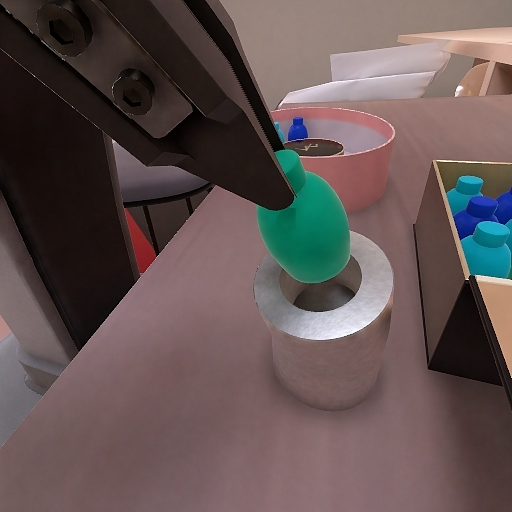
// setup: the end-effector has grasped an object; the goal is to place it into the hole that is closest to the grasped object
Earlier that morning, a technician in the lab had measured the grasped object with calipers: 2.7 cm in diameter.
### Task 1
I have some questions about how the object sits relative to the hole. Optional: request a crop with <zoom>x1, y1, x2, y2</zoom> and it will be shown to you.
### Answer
<zoom>210, 170, 400, 360</zoom>
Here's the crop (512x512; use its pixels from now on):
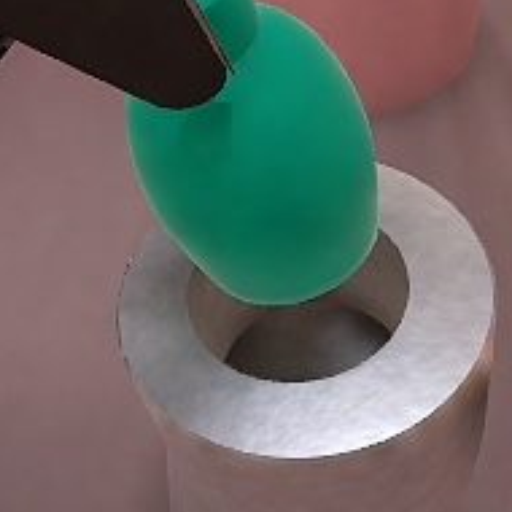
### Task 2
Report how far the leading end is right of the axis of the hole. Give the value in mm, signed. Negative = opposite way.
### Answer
0.9
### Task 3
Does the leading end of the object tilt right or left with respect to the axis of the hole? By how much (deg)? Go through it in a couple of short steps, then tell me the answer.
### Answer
Leading end at (290,236)
20 mm back along its center line: (242,131)
If it were straight, that would be at (269,126)
The difference has a component of 27.6 px left
At about 8.86 px/mm, that's 27.6 / 8.86 = 3.1 mm
Its tail end leans asin(3.1 / 20) = 9° that way, so its leading end points right
Answer: 9° right
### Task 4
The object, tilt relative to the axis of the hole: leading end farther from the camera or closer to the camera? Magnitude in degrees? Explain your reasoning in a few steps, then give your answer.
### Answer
If it were straight, the object would be seen about 40° from end-on
It's seen about 42° from end-on
Its tail end leans 42 - 40 = 2° farther from the camera, so its leading end points closer to the camera
Answer: 2° closer
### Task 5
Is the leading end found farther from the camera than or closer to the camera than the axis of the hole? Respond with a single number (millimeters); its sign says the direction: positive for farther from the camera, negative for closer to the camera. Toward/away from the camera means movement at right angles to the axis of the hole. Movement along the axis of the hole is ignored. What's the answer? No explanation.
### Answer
4.7
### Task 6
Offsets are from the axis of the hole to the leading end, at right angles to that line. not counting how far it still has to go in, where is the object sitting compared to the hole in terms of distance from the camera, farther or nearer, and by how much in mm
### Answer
farther, 4.7 mm
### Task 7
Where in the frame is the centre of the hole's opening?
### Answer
(293,285)
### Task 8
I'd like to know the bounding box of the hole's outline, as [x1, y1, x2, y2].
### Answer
[186, 203, 409, 382]
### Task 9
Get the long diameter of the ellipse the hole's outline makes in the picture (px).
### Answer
224
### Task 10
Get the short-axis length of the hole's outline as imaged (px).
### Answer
178
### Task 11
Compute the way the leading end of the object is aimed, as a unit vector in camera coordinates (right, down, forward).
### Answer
[0.42, 0.61, 0.67]
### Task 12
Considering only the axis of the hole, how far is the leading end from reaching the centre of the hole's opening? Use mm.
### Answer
4.5 mm
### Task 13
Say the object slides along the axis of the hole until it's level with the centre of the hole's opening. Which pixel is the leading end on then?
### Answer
(294,257)
